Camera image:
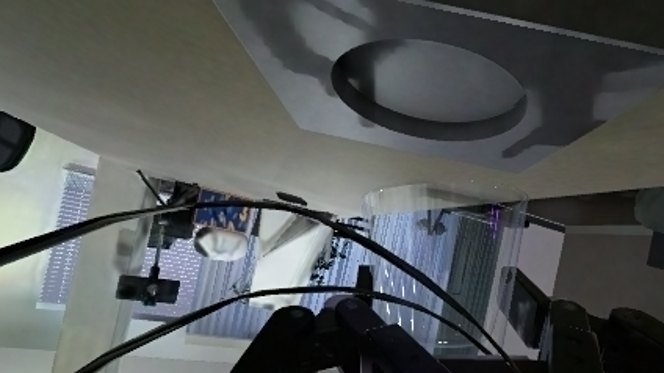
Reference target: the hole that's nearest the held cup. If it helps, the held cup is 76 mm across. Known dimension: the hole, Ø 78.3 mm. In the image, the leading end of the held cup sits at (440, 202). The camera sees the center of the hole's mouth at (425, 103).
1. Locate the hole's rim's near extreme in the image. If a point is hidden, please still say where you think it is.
(430, 41)
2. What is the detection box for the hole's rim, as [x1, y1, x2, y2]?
[331, 39, 527, 141]
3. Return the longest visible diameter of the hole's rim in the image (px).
199
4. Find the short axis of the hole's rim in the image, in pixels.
97
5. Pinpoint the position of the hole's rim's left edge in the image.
(333, 88)
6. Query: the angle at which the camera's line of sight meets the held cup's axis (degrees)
77.5
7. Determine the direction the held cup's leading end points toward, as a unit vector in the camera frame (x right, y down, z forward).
[0.02, -1.00, 0.07]
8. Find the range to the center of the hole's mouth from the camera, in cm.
15.0 cm
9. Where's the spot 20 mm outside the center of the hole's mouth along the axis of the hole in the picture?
(415, 151)
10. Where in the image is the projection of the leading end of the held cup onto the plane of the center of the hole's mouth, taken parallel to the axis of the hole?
(455, 131)
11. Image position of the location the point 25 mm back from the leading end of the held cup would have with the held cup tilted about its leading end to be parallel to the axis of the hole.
(430, 253)
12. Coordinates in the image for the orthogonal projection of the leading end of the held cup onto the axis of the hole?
(408, 185)
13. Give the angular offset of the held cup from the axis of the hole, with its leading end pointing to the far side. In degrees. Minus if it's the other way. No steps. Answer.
2.7
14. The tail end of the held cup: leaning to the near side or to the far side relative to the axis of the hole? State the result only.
Near side
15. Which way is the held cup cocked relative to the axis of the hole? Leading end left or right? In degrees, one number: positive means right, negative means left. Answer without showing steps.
-10.7
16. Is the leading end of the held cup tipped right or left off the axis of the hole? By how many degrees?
10.7° left
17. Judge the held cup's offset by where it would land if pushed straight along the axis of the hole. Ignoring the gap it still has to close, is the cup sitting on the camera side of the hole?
No
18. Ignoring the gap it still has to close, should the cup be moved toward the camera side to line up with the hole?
Yes
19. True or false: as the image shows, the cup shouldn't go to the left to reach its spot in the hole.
False
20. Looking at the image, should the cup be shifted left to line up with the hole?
Yes
